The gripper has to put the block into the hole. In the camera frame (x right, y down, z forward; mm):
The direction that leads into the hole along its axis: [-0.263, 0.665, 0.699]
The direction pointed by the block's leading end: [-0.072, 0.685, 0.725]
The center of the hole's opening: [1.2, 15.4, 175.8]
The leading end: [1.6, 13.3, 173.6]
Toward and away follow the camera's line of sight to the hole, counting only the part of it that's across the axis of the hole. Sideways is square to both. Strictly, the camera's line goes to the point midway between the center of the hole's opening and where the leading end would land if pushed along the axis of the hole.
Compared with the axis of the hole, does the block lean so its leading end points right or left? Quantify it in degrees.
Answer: Right, 10°

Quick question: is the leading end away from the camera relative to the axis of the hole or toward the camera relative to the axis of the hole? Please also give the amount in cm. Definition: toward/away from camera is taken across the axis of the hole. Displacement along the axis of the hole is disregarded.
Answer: 0.0 cm

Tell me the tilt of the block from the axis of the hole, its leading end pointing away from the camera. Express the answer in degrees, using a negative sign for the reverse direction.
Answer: 4

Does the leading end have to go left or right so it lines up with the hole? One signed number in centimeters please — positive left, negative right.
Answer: 0.0
